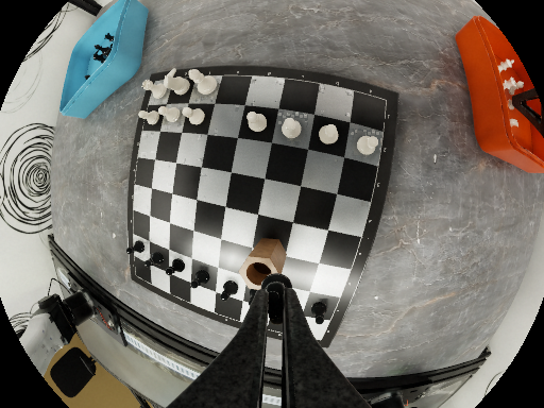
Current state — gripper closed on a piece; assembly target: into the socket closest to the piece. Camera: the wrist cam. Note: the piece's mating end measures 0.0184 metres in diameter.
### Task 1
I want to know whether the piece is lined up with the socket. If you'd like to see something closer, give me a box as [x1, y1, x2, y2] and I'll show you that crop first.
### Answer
[220, 240, 340, 360]
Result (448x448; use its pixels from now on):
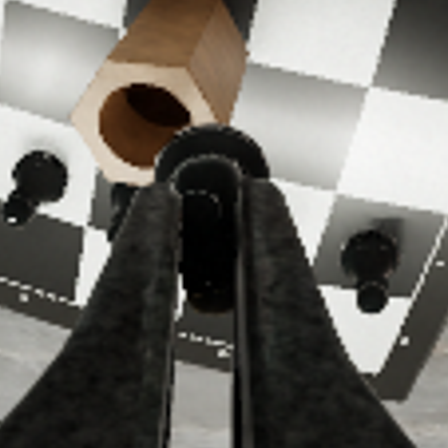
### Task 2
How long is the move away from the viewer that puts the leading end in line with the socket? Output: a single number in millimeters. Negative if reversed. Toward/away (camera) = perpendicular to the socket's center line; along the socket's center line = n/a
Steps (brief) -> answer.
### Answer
Leading end at (212, 167), socket at (145, 127)
Gap along the axis ≈ 21.1 mm
Pushed straight in, it lands at (229, 111)
Its miss has a component of 46.1 px toward the viewer
Scale that way ≈ 4.56 px/mm
Offset = 46.1 / 4.56 = 10.1 mm
So: 10.1
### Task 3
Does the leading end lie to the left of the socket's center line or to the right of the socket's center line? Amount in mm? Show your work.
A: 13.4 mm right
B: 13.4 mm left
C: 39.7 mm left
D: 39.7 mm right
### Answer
Leading end at (212, 167), socket at (145, 127)
Gap along the axis ≈ 21.1 mm
Pushed straight in, it lands at (229, 111)
Its miss has a component of 71.1 px to the right
Scale that way ≈ 5.29 px/mm
Offset = 71.1 / 5.29 = 13.4 mm
So: A
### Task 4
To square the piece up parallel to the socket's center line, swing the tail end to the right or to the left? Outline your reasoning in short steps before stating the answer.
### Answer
Leading end at (212, 167)
30 mm back along its center line: (207, 286)
If it were straight, that would be at (176, 282)
The difference has a component of 30.6 px to the right
At about 7.93 px/mm, that's 30.6 / 7.93 = 3.9 mm
Its tail end leans asin(3.9 / 30) = 7° that way, so its leading end points to the left
So: left
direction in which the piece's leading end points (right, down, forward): [0.04, -0.14, 0.99]
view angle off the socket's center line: 31°
